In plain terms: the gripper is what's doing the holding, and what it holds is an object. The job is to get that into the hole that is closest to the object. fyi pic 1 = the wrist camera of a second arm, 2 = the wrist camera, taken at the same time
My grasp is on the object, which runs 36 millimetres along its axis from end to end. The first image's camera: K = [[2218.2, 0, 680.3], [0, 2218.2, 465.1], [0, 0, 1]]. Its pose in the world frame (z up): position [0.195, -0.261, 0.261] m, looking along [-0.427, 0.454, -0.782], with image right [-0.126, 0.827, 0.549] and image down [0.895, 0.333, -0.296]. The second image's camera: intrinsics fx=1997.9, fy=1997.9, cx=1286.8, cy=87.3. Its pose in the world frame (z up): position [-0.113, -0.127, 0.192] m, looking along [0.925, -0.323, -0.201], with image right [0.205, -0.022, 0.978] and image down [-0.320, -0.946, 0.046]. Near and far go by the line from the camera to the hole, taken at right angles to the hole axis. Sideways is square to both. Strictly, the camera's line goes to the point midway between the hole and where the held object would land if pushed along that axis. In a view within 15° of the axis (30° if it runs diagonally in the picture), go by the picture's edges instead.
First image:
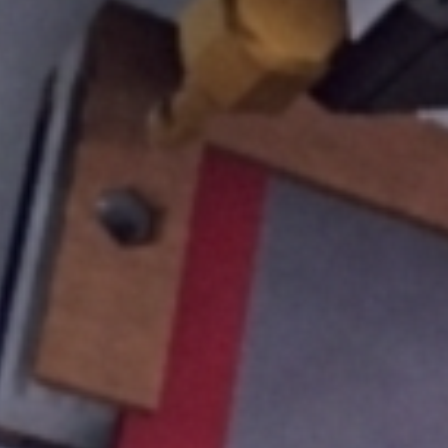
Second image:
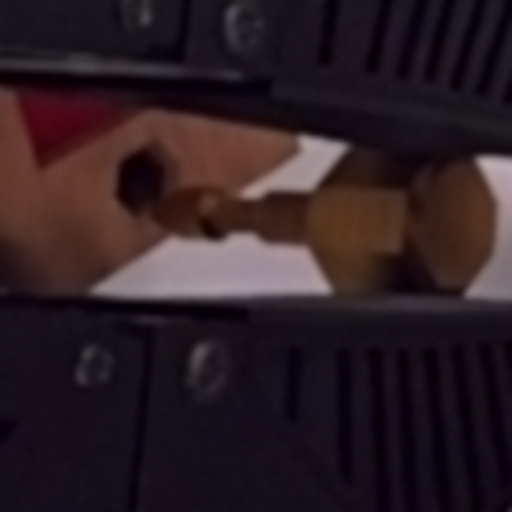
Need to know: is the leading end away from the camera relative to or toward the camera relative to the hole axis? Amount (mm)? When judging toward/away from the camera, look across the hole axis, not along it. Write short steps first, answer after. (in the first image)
The first image: leading end at (158, 143), hole at (129, 211)
The second image: leading end at (156, 211), hole at (147, 183)
Let g be the gap along the axis, d the offset away from the first image's camera, and s the offset to the right in the first image
s ≈ -2.8 mm
In the first image it looks 8.4 mm out along the axis: 0.52 g + 0.85 d + 0.01 s = 8.4
In the second image it looks 1.1 mm out along the axis: 0.75 g - 0.66 d - 0.02 s = 1.1
Solving: g = 6.6 mm, d = 5.9 mm
So: away, 5.9 mm
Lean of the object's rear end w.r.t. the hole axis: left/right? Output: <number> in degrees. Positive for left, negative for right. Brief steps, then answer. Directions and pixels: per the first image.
Leading end at (158, 143)
30 mm back along its center line: (265, 31)
If it were straight, that would be at (259, 30)
The difference has a component of 5.2 px right
At about 9.55 px/mm, that's 5.2 / 9.55 = 0.5 mm
Its rear end leans asin(0.5 / 30) = 1° that way, so its leading end points left
So: -1
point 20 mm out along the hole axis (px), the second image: (307, 193)
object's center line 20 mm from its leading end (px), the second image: (320, 219)
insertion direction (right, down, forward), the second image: [-0.98, -0.05, 0.20]
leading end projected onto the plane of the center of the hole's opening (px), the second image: (104, 208)
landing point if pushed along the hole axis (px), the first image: (138, 165)
